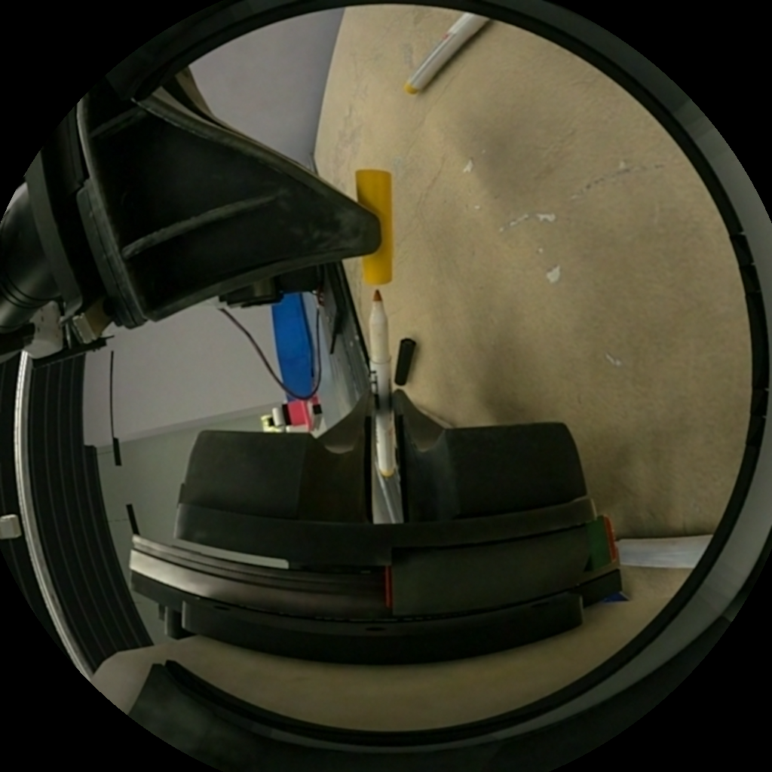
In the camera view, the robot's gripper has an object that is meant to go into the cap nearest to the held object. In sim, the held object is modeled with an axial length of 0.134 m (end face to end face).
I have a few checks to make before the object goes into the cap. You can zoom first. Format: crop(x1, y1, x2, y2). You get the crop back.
crop(320, 240, 420, 340)
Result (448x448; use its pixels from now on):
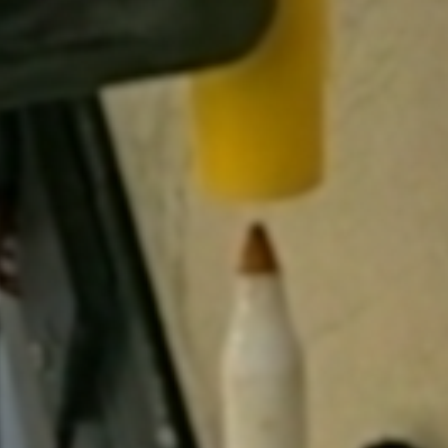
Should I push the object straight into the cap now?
Not yet. Shift the object 2.3 mm towards the camera. Then push it straight in.
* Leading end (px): (257, 222)
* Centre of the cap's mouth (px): (262, 179)
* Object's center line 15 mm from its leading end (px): (264, 368)
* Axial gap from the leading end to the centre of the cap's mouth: 4.9 mm
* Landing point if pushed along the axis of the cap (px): (254, 170)
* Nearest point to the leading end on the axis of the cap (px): (264, 232)
